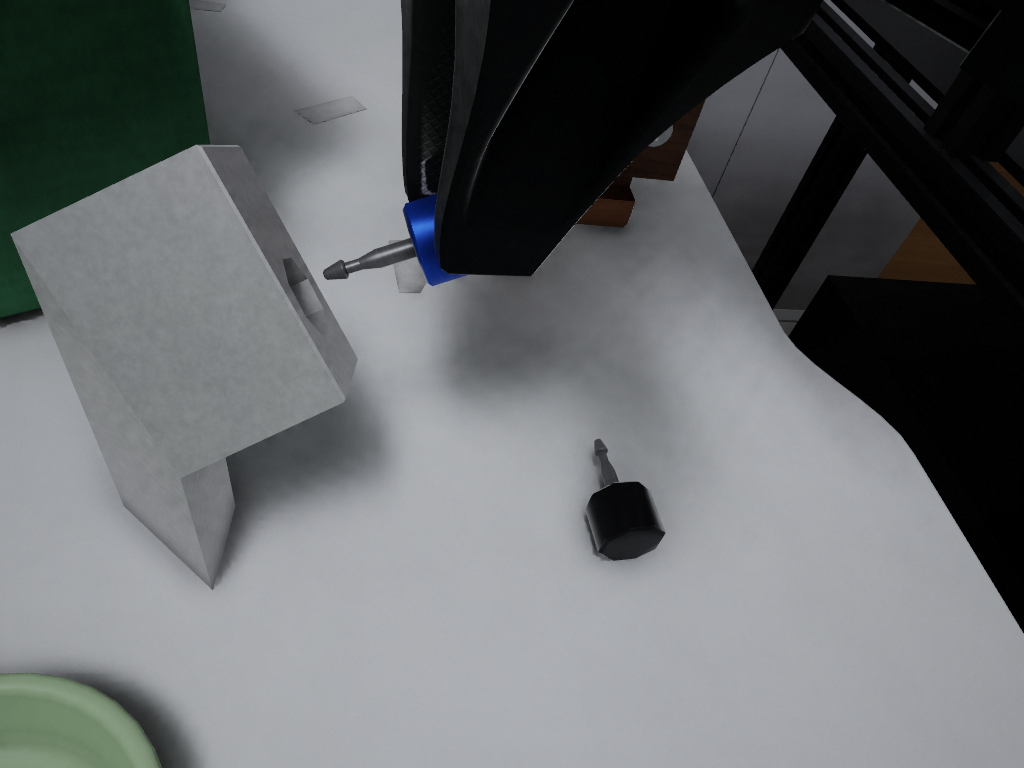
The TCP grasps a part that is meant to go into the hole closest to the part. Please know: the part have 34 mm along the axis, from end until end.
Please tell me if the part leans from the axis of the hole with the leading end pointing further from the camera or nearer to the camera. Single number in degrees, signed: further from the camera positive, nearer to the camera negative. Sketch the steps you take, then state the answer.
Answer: If it were straight, the part would be seen about 79° from end-on
It's seen about 80° from end-on
Its back end leans 80 - 79 = 1° further from the camera, so its leading end points nearer to the camera
Final answer: -1
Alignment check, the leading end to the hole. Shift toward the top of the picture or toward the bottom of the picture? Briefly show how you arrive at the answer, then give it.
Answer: Leading end at x=324, y=275, hole at x=306, y=296
Gap along the axis ≈ 3.4 mm
Pushed straight in, it lands at x=309, y=282
Its miss has a component of 12.1 px toward the top of the picture
Scale that way ≈ 5.16 px/mm
Offset = 12.1 / 5.16 = 2.3 mm
Final answer: Down
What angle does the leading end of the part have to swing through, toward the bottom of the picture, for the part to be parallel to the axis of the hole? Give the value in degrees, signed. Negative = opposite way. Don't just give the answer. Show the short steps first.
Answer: Leading end at x=324, y=275
20 mm back along its center line: x=417, y=246
If it were straight, that would be at x=412, y=233
The difference has a component of 13.3 px toward the bottom of the picture
At about 5.04 px/mm, that's 13.3 / 5.04 = 2.6 mm
Its back end leans asin(2.6 / 20) = 7° that way, so its leading end points toward the top of the picture
Final answer: +7
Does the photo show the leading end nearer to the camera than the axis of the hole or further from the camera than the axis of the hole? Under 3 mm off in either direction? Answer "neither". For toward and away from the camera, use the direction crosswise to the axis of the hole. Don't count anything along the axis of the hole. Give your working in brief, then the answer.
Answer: Leading end at x=324, y=275, hole at x=306, y=296
Gap along the axis ≈ 3.4 mm
Pushed straight in, it lands at x=309, y=282
Its miss has a component of 8.8 px further from the camera
Scale that way ≈ 1.13 px/mm
Offset = 8.8 / 1.13 = 7.8 mm
Final answer: Further
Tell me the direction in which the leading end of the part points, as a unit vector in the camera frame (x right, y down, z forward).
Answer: [-0.95, 0.30, -0.02]
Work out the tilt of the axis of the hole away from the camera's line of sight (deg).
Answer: 77°
